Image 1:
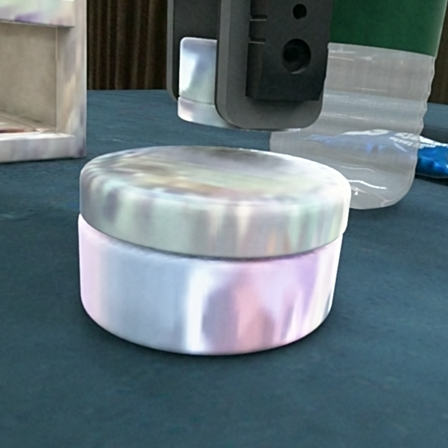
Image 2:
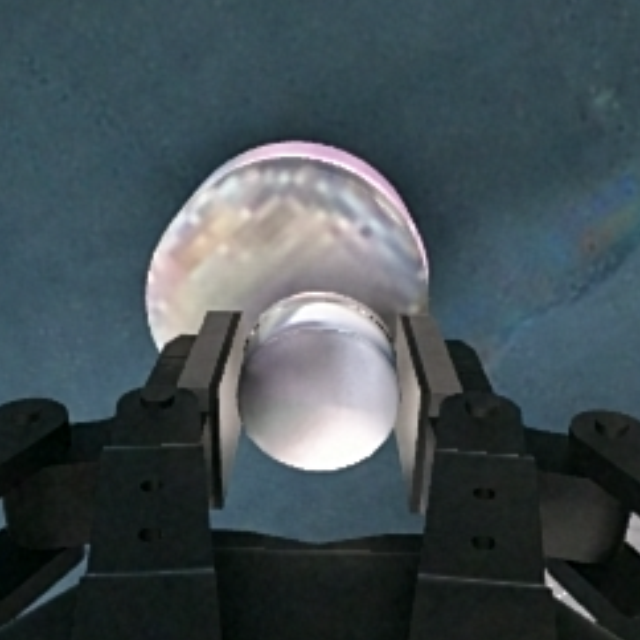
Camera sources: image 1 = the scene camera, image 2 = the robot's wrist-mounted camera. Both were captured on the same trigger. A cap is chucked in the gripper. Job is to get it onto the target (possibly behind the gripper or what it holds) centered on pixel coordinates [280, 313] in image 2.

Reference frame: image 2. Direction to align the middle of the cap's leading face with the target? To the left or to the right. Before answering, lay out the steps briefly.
Leading end at [319, 358], target at [280, 313]
Gap along the axis ≈ 7.8 mm
Pushed straight on, it lands at [320, 342]
Its miss has a component of 41.6 px to the right
Scale that way ≈ 4.8 px/mm
Offset = 41.6 / 4.8 = 8.7 mm
Final answer: left

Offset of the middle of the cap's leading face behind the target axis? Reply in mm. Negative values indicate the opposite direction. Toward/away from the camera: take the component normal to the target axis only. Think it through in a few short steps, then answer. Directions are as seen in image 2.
Image 2: leading end at [319, 358], target at [280, 313]
Image 1: leading end at [239, 124], target at [225, 163]
Let g be the gap along the axis, d the offset away from image 2's camera, and s the offset to the right in image 2
s ≈ 8.7 mm
In image 2 it looks 7.8 mm out along the axis: 0.38 g + 0.92 d - 0.06 s = 7.8
In image 1 it looks 9.7 mm out along the axis: 0.98 g + 0.06 d + 0.19 s = 9.7
Solving: g = 7.9 mm, d = 5.8 mm
Final answer: 5.8
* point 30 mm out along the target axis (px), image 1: [234, 26]
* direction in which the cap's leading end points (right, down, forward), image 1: [-0.09, 0.96, 0.25]
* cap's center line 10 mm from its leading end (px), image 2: [318, 380]
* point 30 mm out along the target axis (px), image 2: [271, 378]
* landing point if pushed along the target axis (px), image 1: [237, 156]
